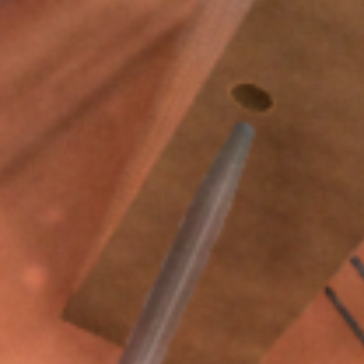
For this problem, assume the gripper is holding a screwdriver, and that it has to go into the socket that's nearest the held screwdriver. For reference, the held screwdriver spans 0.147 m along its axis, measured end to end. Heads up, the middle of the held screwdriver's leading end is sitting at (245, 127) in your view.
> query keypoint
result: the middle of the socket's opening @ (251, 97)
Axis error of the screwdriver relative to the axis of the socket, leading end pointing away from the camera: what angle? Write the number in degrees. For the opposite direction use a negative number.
-10.2
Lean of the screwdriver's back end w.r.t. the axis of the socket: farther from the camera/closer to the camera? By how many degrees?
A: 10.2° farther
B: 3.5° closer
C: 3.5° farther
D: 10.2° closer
A
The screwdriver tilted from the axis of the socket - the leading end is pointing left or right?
right
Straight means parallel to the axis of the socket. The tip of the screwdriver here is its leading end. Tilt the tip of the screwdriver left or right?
Left
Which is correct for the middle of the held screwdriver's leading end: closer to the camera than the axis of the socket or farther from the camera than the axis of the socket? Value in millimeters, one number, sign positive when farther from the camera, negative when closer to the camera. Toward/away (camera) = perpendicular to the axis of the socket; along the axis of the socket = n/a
-3
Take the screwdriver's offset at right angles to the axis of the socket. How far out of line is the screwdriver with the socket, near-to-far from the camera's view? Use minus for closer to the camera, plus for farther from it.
-3 mm
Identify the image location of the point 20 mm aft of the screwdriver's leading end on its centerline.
(180, 275)
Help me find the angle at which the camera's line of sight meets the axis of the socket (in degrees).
53.8
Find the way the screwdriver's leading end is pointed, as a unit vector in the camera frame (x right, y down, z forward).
[0.41, -0.82, 0.39]
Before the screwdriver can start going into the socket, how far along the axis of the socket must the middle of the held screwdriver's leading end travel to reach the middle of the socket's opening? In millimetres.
7 mm
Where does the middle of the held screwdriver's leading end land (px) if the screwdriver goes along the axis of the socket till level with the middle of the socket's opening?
(262, 83)
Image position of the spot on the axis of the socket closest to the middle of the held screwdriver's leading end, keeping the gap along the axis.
(234, 141)
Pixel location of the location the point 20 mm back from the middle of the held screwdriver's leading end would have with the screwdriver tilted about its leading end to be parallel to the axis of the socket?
(192, 265)
